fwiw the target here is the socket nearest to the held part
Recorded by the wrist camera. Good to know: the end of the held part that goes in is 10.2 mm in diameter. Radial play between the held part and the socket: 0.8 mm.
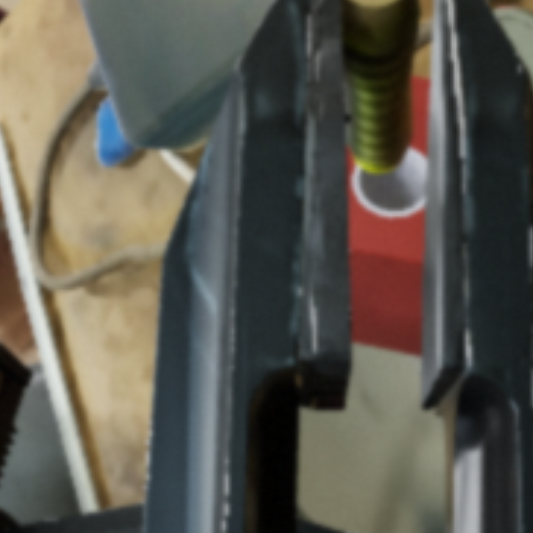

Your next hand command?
Shift the held part 2.4 mm right and 3.8 mm farther from the camera. Then guide it straight in.
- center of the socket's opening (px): (393, 180)
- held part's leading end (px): (379, 150)
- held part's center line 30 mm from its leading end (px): (376, 32)
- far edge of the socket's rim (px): (394, 149)
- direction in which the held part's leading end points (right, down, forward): [0.04, 0.46, 0.89]
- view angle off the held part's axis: 30°
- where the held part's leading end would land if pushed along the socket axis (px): (378, 199)
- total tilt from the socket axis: 1°
